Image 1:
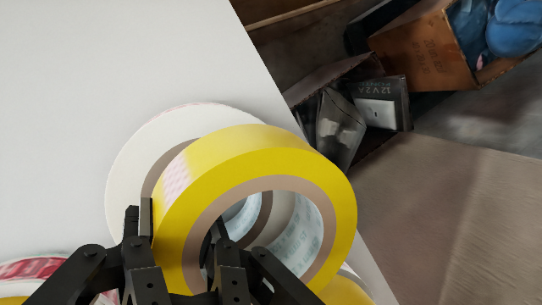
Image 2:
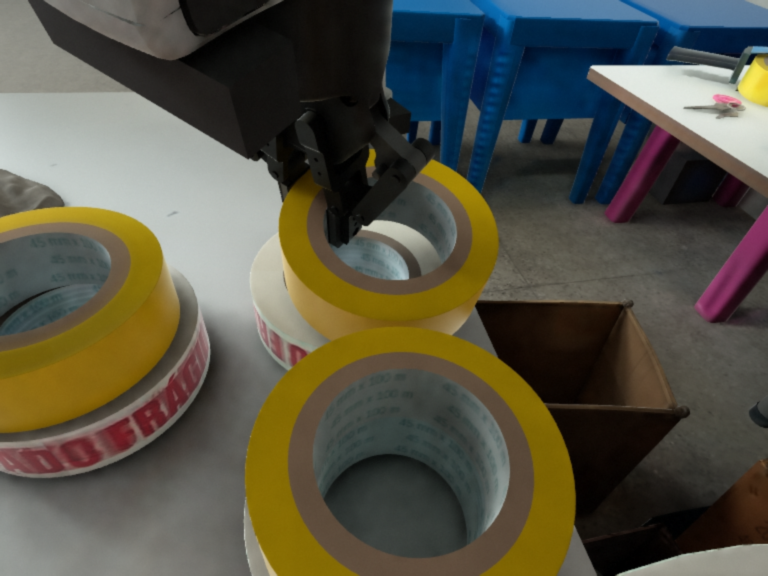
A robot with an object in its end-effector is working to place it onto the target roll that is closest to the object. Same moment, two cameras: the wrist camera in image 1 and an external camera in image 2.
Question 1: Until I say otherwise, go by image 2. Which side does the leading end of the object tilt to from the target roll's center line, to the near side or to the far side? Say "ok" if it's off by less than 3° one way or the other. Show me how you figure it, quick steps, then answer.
If it were straight, the object would be seen about 48° from end-on
It's seen about 36° from end-on
Its tail end leans 48 - 36 = 12° to the near side, so its leading end points to the far side
So: far side

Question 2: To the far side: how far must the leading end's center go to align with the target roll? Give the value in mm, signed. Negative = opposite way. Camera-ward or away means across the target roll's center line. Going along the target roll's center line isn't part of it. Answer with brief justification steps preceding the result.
Image 2: leading end at (383,265), target roll at (353,270)
Image 1: leading end at (245,211), target roll at (210,201)
Let g be the gap along the axis, d the offset away from image 2's camera, and s the offset to the right in image 2
s ≈ 20.2 mm
In image 2 it looks 4.1 mm out along the axis: 0.74 g + 0.67 d - 0.03 s = 4.1
In image 1 it looks 13.3 mm out along the axis: 0.34 g - 0.93 d - 0.11 s = 13.3
Solving: g = 16.1 mm, d = -10.8 mm
So: 10.8

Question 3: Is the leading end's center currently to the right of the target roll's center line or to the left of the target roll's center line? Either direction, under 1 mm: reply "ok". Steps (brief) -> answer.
Leading end at (383,265), target roll at (353,270)
Gap along the axis ≈ 16.0 mm
Pushed straight on, it lands at (381,283)
Its miss has a component of 29.4 px right
Scale that way ≈ 1.45 px/mm
Offset = 29.4 / 1.45 = 20.3 mm
So: right

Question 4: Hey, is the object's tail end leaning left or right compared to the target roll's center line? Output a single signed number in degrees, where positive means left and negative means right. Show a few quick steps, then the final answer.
Leading end at (383,265)
30 mm back along its center line: (388,237)
If it were straight, that would be at (387,229)
The difference has a component of 1.6 px right
At about 1.65 px/mm, that's 1.6 / 1.65 = 1.0 mm
Its tail end leans asin(1.0 / 30) = 2° that way, so its leading end points left
So: -2

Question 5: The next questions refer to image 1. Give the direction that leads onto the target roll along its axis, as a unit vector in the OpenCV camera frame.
[-0.27, -0.19, 0.94]

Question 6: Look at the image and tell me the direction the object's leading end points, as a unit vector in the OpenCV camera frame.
[-0.36, -0.37, 0.85]

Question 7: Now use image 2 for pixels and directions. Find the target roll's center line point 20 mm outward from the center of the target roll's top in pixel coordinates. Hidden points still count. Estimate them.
(354,248)

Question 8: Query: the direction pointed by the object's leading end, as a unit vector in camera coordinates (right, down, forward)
[-0.10, 0.54, 0.84]

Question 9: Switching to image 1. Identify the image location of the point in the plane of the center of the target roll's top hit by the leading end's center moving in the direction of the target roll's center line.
(240,203)

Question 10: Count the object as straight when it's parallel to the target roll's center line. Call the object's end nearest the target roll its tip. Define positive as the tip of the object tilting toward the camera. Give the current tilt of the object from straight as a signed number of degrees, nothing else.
13

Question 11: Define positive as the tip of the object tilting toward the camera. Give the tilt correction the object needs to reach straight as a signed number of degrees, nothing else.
-13
